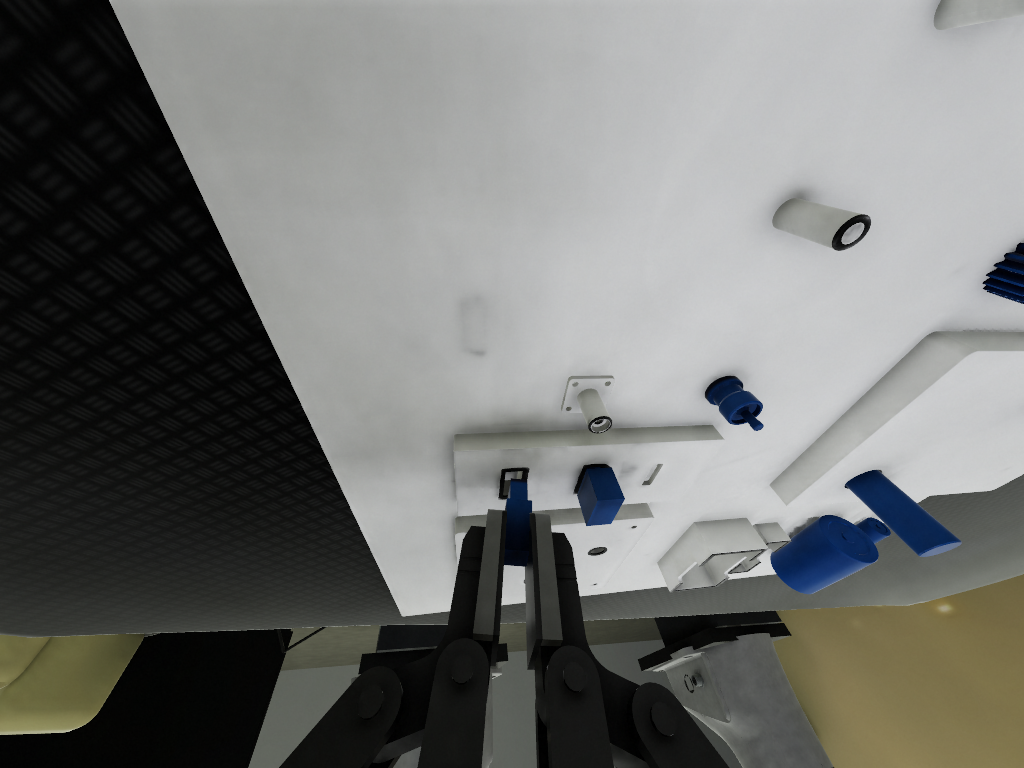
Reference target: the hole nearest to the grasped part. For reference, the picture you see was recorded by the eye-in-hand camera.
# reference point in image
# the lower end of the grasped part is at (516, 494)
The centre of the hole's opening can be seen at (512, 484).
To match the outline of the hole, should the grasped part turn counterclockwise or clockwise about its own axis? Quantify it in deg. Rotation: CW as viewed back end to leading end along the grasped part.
Counterclockwise, 2 degrees
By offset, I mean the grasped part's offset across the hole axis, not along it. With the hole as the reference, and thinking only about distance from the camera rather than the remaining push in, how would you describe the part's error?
Closer to the camera than the target
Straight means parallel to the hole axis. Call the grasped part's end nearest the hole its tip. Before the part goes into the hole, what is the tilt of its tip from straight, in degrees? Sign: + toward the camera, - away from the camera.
-8°
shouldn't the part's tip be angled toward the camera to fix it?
yes
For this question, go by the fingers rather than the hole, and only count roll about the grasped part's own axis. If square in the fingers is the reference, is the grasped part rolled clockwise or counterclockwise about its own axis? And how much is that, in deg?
Clockwise, 2 degrees
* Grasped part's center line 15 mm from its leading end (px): (515, 528)
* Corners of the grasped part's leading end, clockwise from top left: (510, 478), (527, 479), (521, 508), (506, 507)
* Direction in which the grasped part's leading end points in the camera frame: [0.02, -0.55, 0.84]
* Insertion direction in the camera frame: [-0.12, -0.64, 0.76]
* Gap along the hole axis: 9.0 mm
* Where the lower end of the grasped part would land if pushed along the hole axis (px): (513, 474)
